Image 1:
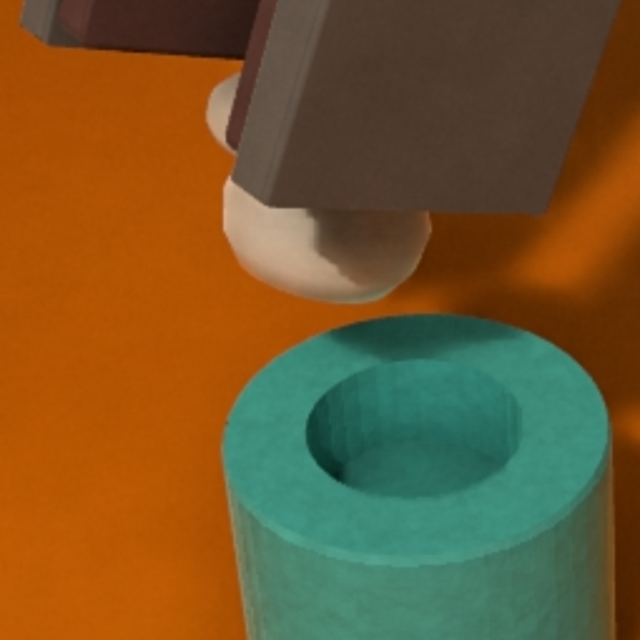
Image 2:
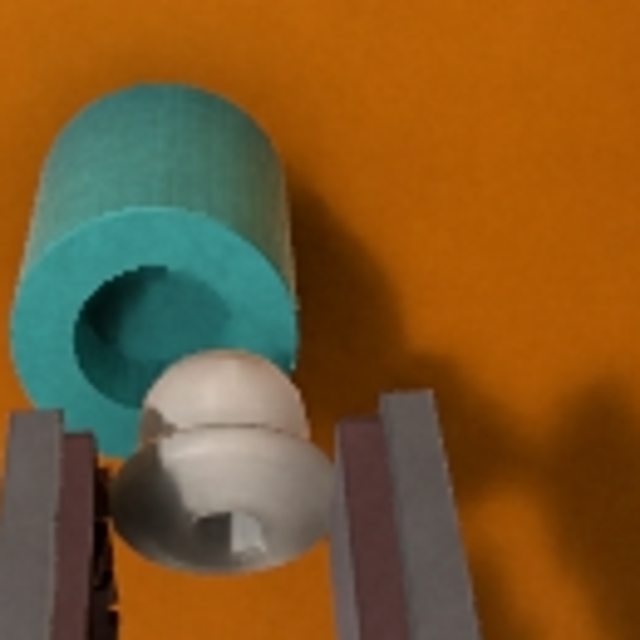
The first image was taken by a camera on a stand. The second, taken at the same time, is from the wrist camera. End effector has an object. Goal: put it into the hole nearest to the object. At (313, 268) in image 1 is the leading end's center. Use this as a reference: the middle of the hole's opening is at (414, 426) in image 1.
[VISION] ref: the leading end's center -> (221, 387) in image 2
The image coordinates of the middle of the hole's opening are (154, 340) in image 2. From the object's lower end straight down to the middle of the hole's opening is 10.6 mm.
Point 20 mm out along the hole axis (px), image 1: (393, 162)
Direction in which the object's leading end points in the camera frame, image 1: [-0.19, 0.91, 0.36]
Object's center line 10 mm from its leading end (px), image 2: (225, 511)
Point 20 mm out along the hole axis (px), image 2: (144, 506)
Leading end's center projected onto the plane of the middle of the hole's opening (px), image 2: (220, 309)
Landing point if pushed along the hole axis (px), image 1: (327, 400)
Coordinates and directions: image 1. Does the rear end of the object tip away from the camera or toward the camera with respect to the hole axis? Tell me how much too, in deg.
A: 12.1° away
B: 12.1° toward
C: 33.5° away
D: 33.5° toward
A
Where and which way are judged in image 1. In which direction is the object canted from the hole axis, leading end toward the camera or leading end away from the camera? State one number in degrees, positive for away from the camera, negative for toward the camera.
-12.1
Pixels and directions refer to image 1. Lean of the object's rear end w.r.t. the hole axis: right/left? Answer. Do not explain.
Right
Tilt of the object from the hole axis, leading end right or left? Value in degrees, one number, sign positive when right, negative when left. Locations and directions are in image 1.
-17.4
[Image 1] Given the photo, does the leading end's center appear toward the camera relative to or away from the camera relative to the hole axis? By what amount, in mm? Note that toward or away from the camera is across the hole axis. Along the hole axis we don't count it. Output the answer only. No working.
3.4 mm away
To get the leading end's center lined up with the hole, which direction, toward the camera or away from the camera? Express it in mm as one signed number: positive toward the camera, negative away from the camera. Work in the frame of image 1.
3.4
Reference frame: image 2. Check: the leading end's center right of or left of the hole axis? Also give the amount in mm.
5.6 mm right
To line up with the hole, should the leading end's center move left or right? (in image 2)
Left
